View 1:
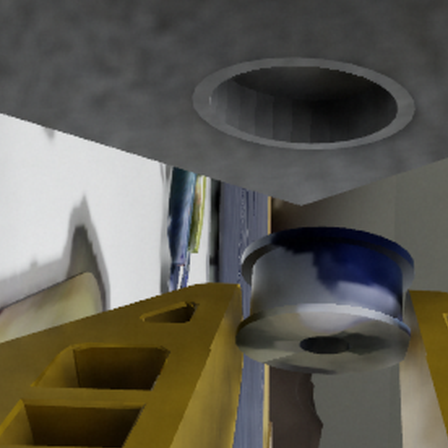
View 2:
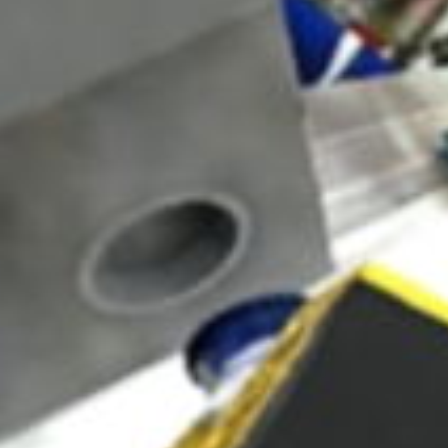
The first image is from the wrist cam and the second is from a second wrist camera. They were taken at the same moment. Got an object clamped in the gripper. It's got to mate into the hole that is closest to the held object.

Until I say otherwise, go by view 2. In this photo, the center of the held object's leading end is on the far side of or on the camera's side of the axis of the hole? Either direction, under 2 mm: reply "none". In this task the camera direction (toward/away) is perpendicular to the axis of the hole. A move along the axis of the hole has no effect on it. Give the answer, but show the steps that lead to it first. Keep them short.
View 2: leading end at [259, 343], hole at [166, 256]
View 1: leading end at [328, 266], hole at [304, 108]
Let g be the gap along the axis, d the offset away from view 2's camera, and s the offset to the right in view 2
s ≈ 5.7 mm
In view 2 it looks 16.9 mm out along the axis: 0.84 g + 0.55 d - 0.01 s = 16.9
In view 1 it looks 3.6 mm across the axis (right is positive): -0.62 d + 0.78 s = 3.6
Solving: g = 19.3 mm, d = 1.4 mm
Final answer: none
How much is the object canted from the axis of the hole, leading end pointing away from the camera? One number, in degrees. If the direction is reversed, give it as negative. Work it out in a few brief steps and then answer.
If it were straight, the object would be seen about 64° from end-on
It's seen about 57° from end-on
Its rear end leans 64 - 57 = 7° towards the camera, so its leading end points away from the camera
Final answer: 7
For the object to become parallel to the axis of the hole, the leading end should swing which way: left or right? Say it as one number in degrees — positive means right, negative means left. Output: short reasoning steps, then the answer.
Leading end at [259, 343]
10 mm back along its center line: [282, 400]
If it were straight, that would be at [292, 399]
The difference has a component of 9.2 px left
At about 7.46 px/mm, that's 9.2 / 7.46 = 1.2 mm
Its rear end leans asin(1.2 / 10) = 7° that way, so its leading end points right
Final answer: -7
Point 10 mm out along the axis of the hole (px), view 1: [302, 183]
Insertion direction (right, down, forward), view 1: [0.01, -0.97, 0.22]
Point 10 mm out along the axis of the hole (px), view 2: [193, 307]
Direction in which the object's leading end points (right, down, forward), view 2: [-0.31, -0.56, 0.77]
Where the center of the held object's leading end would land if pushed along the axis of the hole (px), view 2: [202, 243]
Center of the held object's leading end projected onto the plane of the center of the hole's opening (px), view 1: [331, 123]
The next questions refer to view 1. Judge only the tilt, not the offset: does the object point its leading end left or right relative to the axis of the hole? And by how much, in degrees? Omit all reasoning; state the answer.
Right, 1°
